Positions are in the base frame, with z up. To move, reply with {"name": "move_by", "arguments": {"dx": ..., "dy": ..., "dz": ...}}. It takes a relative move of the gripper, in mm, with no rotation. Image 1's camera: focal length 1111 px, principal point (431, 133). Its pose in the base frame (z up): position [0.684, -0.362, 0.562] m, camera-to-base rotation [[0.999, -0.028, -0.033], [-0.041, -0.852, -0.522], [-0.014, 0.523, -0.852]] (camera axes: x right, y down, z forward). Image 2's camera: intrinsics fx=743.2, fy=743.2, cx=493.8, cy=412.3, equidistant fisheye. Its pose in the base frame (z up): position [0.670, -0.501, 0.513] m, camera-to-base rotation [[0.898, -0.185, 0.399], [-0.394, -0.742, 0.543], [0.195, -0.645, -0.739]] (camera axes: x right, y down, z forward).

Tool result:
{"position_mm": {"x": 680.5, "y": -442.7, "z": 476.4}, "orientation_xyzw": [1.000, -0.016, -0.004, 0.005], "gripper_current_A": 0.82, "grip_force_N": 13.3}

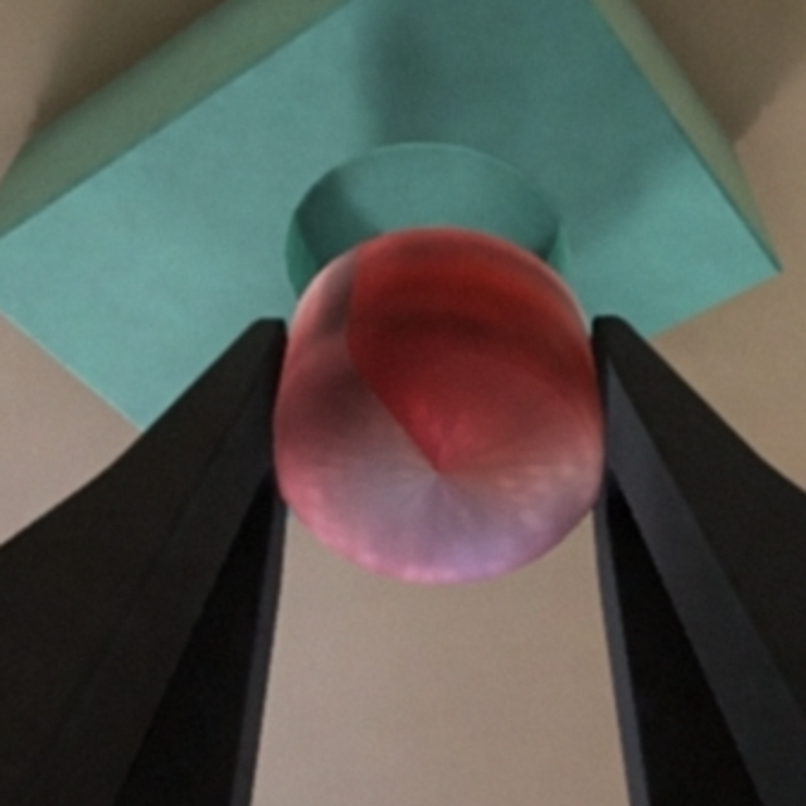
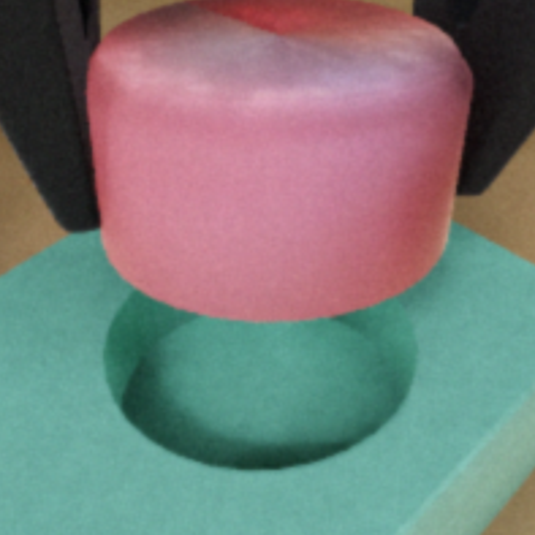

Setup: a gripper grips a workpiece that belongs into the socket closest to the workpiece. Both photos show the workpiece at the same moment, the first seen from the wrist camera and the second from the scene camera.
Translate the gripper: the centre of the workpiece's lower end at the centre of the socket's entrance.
{"name": "move_by", "arguments": {"dx": -1.7, "dy": -0.1, "dz": -16.0}}
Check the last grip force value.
13.3 N
